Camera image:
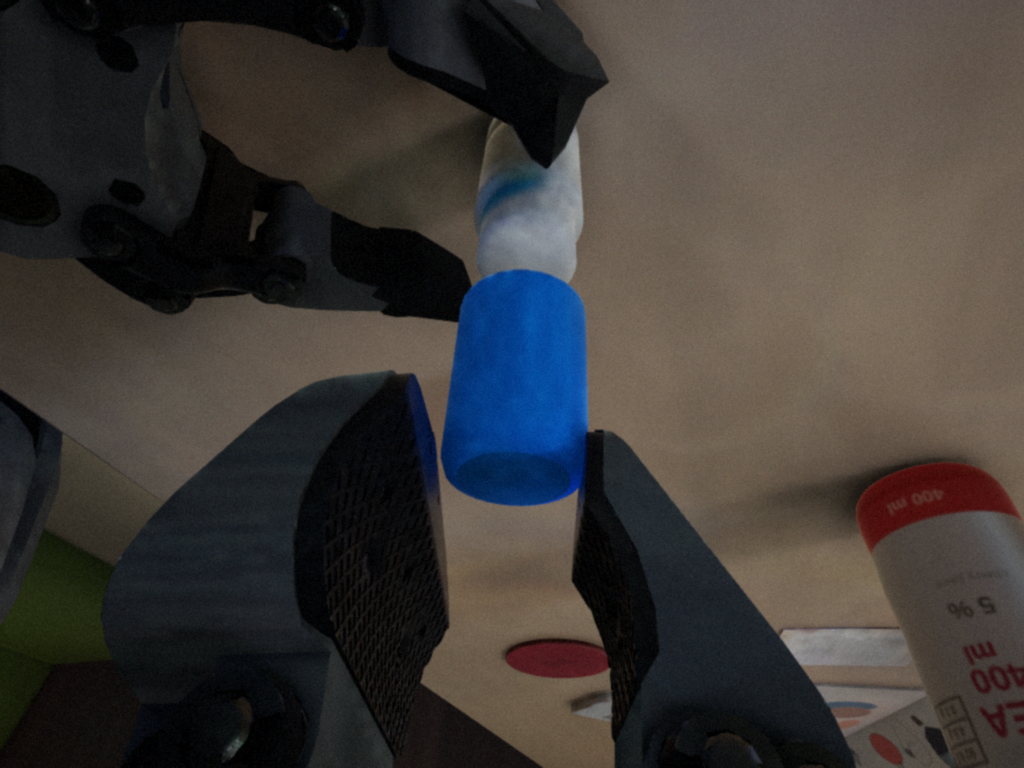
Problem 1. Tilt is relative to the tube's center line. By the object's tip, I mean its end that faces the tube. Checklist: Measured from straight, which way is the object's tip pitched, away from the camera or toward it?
The tip is pitched 5.7° toward the camera.

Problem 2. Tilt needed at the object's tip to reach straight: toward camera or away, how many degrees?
Away, 5.7°

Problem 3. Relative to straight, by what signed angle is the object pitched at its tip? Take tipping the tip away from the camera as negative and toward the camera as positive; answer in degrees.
+5.7°
